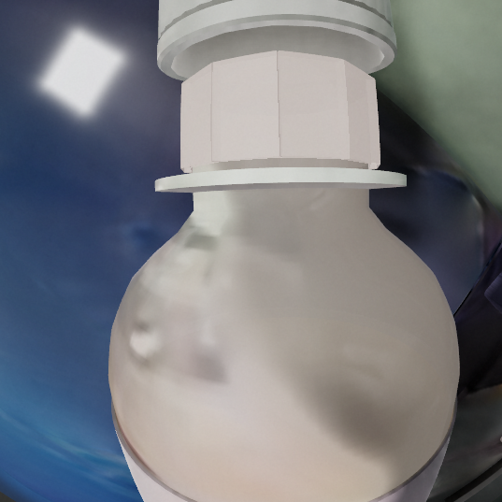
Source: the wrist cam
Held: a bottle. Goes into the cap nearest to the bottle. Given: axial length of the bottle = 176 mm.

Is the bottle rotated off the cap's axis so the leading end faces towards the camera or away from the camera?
away

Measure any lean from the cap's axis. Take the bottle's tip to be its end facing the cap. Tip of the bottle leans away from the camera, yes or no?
Yes

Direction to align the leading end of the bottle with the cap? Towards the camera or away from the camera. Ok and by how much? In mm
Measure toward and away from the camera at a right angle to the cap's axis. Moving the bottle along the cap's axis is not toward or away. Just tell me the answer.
towards, 2.0 mm

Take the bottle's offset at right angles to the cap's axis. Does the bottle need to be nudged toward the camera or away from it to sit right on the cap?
Toward it

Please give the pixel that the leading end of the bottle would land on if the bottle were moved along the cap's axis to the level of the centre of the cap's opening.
[277, 66]

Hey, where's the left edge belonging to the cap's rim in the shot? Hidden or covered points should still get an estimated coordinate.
[176, 74]

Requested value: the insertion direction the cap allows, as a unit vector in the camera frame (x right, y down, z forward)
[-0.05, -0.95, -0.31]

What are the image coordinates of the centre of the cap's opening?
[278, 63]

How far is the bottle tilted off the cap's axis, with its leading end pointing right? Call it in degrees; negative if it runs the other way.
1

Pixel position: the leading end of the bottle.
[278, 93]

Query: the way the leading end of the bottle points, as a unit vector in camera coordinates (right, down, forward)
[-0.02, -0.99, -0.14]

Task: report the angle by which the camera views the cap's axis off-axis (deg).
75°
